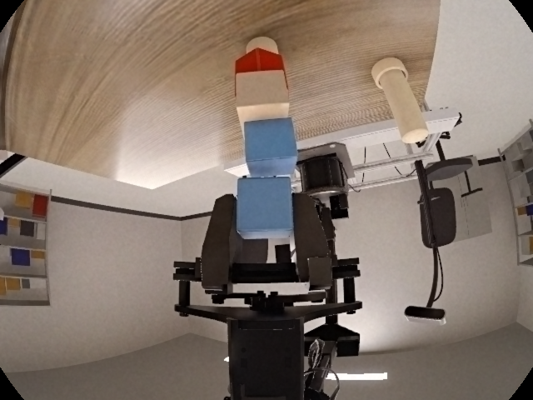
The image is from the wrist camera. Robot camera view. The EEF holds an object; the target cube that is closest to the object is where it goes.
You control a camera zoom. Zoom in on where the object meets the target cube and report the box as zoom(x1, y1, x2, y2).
zoom(190, 150, 310, 270)
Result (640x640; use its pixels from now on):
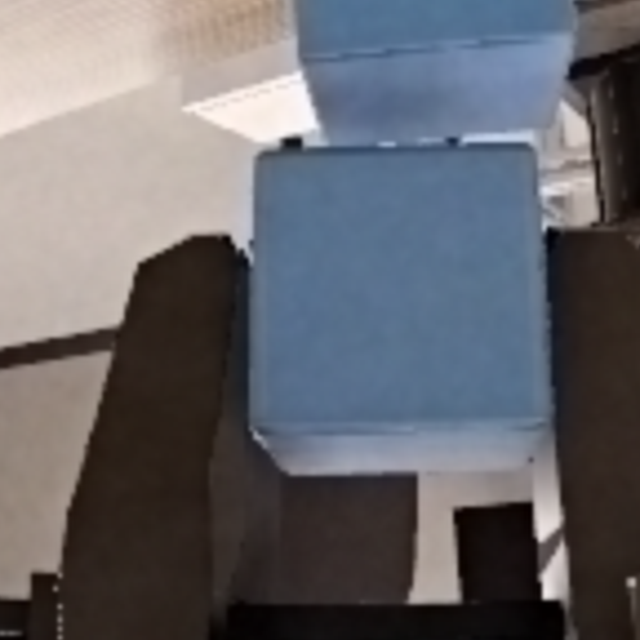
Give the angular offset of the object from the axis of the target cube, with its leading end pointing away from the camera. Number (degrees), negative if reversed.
+5
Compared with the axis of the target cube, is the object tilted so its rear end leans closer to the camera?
yes
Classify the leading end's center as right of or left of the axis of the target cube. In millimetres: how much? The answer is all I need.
left, 6 mm
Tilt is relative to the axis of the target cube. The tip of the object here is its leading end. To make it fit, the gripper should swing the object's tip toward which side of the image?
Left
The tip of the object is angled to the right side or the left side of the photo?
It is angled to the right side.
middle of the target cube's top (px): (438,99)
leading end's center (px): (396,195)
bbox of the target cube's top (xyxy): [292, 36, 581, 151]
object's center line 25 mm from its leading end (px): (400,416)
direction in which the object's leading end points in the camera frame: [-0.02, -0.95, 0.30]
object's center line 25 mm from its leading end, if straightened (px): (414,418)
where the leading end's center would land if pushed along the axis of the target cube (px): (389,102)
